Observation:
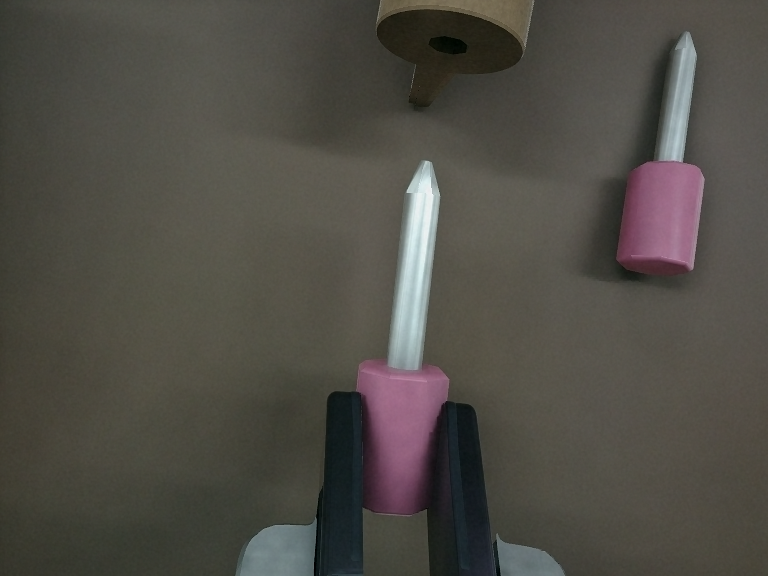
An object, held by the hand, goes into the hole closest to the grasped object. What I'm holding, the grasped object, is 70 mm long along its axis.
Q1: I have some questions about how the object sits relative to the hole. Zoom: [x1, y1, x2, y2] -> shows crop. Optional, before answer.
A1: [240, 0, 600, 360]
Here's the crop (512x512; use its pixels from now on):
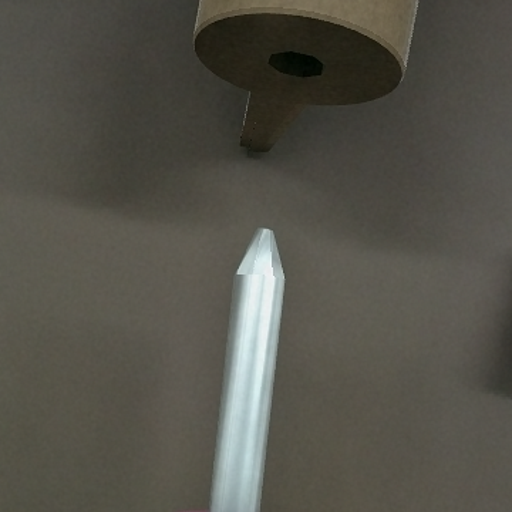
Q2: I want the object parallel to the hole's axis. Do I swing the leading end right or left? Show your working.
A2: Leading end at [264, 229]
30 mm back along its center line: [241, 437]
If it were straight, that would be at [226, 435]
The difference has a component of 15.9 px right
At about 6.94 px/mm, that's 15.9 / 6.94 = 2.3 mm
Its back end leans asin(2.3 / 30) = 4° that way, so its leading end points left
=> Right
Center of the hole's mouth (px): [296, 64]
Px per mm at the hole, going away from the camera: 2.9
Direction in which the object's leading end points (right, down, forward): [0.11, -0.99, -0.04]
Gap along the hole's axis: 23.8 mm
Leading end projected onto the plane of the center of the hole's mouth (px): [295, 62]
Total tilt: 4 degrees
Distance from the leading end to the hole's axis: 0.7 mm
